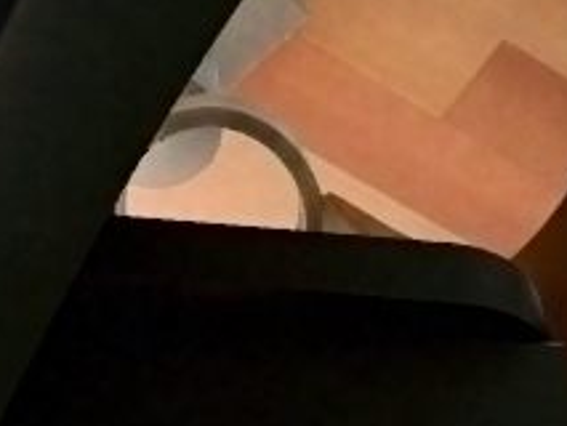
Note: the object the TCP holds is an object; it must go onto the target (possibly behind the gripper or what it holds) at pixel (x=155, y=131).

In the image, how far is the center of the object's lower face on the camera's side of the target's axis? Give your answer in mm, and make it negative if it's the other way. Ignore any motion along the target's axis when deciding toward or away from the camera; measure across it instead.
-2.8

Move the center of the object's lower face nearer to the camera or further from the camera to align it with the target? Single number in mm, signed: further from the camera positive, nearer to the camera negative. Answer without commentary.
-2.8

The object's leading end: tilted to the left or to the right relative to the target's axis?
right

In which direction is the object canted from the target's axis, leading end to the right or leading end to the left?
right

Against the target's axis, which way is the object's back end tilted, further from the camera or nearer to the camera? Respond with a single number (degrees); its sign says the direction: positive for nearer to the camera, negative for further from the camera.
22

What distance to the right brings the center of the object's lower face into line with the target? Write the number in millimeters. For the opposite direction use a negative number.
-11.3
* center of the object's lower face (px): (212, 201)
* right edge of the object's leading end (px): (317, 201)
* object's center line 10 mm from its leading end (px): (211, 217)
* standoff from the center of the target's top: 19.4 mm
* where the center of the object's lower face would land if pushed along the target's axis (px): (208, 142)
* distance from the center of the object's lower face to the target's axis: 11.7 mm
